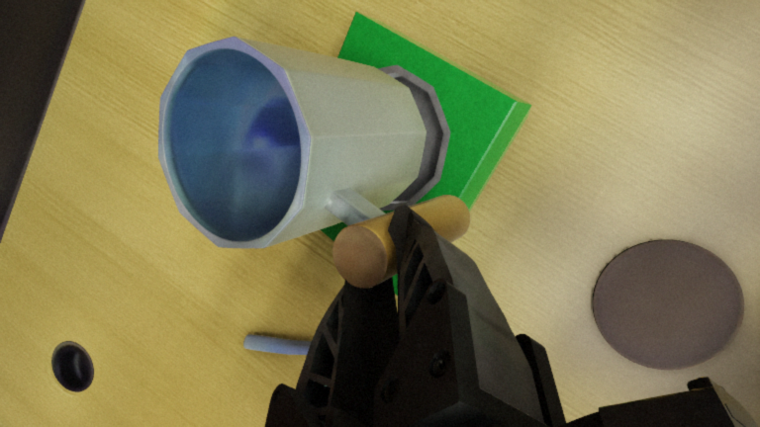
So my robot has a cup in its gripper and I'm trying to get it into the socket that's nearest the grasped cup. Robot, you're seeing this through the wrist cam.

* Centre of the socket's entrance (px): (383, 140)
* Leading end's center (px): (362, 139)
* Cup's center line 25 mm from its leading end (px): (338, 141)
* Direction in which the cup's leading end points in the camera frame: [0.49, -0.17, 0.86]
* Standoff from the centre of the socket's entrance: 39.5 mm
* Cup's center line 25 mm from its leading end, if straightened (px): (335, 139)
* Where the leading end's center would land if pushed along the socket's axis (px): (397, 139)
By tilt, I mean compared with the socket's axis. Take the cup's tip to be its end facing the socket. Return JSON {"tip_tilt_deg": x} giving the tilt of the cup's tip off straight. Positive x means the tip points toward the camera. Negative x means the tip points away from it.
{"tip_tilt_deg": -4}
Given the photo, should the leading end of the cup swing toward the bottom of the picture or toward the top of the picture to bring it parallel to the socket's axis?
Down
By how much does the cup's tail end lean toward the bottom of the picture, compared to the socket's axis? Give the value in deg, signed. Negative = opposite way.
2
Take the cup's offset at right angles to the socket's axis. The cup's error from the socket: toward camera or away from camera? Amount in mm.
Toward camera, 11.1 mm.
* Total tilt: 4°
